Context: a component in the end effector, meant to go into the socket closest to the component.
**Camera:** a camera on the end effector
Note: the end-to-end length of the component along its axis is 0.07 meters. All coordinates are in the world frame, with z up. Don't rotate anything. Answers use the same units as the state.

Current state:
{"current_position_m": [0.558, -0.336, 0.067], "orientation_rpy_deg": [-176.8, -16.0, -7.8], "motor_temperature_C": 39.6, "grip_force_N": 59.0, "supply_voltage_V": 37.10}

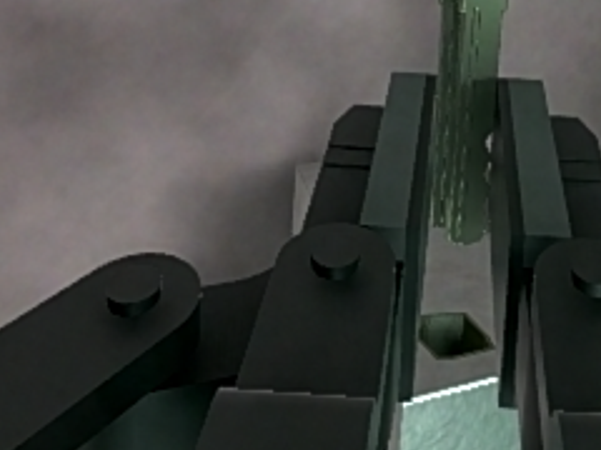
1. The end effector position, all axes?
[0.558, -0.336, 0.067]
